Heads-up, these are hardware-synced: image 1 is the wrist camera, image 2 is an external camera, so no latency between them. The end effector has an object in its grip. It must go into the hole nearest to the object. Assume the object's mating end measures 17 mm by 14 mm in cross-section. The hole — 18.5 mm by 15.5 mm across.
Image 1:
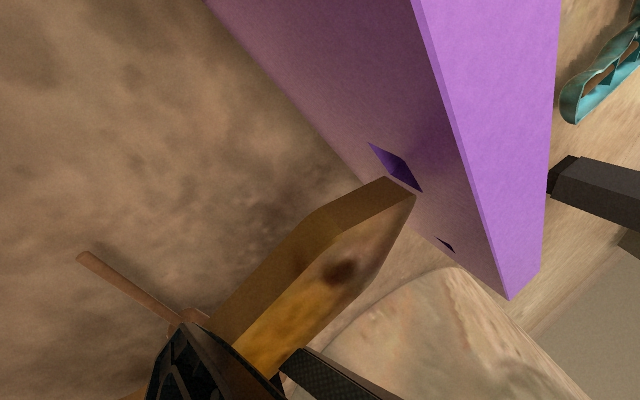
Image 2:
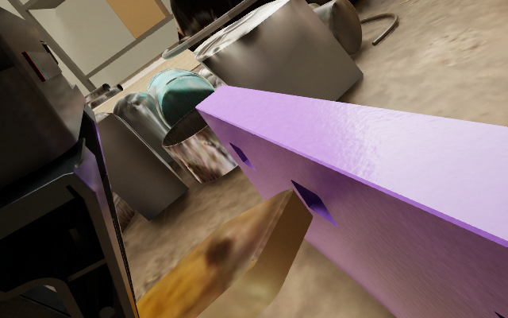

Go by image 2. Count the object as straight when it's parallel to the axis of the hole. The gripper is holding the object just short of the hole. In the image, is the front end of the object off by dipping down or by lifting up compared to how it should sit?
up
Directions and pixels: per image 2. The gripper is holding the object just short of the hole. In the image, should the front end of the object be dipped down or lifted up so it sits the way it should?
down
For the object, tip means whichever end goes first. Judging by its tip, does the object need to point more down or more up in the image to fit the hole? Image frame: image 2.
down
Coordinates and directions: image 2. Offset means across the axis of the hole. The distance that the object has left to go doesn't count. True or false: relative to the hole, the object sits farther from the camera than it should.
False
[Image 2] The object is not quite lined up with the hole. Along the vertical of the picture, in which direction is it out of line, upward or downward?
Upward
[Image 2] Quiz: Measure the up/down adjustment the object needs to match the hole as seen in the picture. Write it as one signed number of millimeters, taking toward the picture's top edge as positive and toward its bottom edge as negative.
-2.8 mm
